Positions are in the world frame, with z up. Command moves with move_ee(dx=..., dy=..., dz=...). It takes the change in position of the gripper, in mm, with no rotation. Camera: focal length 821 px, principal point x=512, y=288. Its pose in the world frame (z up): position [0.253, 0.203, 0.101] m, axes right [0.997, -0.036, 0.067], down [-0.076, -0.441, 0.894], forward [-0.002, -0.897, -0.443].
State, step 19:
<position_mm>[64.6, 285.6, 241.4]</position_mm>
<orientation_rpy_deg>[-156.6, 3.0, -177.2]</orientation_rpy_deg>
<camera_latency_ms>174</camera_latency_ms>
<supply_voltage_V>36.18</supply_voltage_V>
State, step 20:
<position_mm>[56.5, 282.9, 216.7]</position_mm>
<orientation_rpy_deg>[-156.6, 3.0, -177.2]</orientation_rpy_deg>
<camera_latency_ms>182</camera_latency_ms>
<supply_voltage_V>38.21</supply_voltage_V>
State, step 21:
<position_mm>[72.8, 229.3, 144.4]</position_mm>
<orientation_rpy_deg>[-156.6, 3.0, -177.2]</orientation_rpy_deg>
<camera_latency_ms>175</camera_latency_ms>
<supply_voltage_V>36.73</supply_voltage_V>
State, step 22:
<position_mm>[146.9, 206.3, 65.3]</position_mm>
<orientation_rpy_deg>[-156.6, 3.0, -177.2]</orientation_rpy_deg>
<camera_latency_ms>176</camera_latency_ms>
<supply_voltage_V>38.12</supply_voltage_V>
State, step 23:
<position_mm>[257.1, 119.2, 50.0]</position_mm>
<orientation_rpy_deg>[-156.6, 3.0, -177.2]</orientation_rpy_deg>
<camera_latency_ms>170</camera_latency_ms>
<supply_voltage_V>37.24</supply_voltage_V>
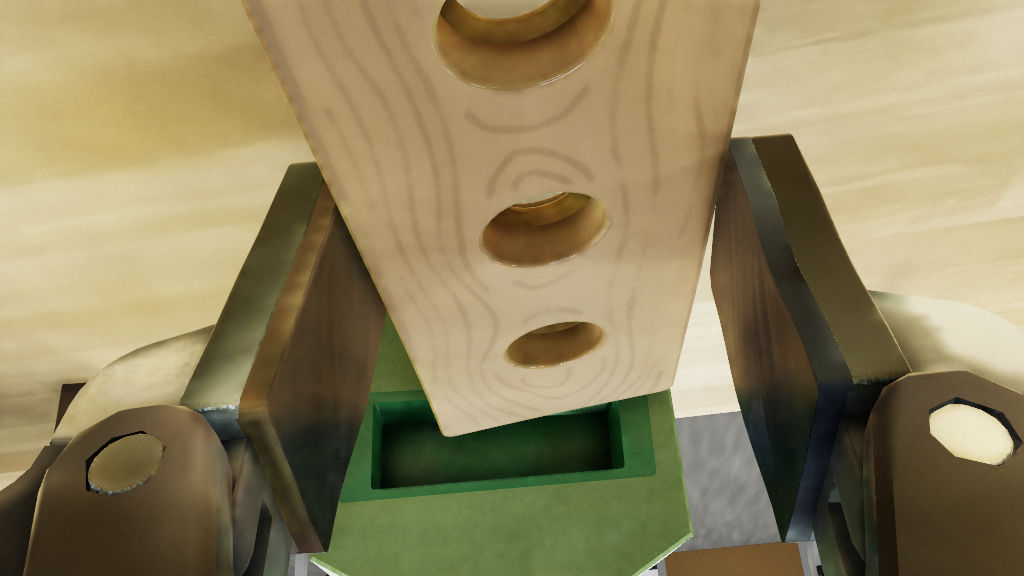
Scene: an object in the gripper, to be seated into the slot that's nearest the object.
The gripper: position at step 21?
[72.8, 229.3, 144.4]
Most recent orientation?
[-156.6, 3.0, -177.2]
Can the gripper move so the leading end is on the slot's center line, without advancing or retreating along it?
move_ee(dx=-10.2, dy=0.7, dz=4.7)
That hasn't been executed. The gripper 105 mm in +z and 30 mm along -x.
move_ee(dx=-30.0, dy=0.0, dz=105.0)
